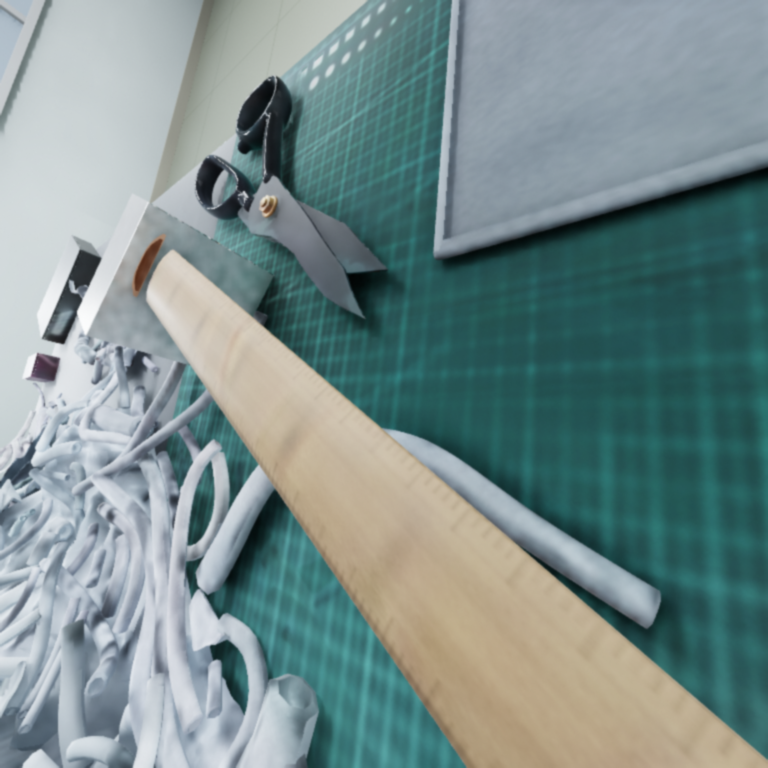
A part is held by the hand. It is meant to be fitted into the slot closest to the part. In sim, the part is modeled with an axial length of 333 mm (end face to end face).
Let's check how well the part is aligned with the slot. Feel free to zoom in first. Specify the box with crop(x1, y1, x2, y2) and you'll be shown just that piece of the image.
crop(120, 220, 260, 360)
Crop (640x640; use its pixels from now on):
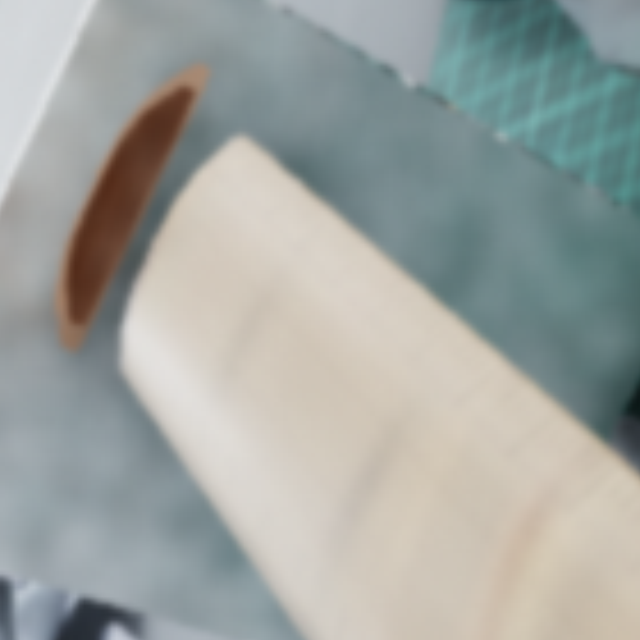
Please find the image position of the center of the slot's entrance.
[117, 200]
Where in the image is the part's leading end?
[172, 251]
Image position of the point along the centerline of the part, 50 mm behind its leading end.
[321, 421]
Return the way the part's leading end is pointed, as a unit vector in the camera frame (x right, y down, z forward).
[-0.63, -0.46, 0.63]
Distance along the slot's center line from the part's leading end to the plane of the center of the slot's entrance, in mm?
13.9 mm
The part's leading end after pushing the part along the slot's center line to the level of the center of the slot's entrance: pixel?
[137, 217]
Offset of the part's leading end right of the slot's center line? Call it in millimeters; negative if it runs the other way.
1.2
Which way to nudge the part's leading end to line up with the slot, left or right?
Left
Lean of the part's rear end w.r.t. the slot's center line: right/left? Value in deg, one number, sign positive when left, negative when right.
1
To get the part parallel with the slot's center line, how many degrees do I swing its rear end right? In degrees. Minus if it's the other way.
1
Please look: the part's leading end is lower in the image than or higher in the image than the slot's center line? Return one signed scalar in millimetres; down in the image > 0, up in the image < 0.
2.0
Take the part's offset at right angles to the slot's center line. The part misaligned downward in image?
Yes
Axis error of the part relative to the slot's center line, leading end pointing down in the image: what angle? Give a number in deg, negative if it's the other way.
-1
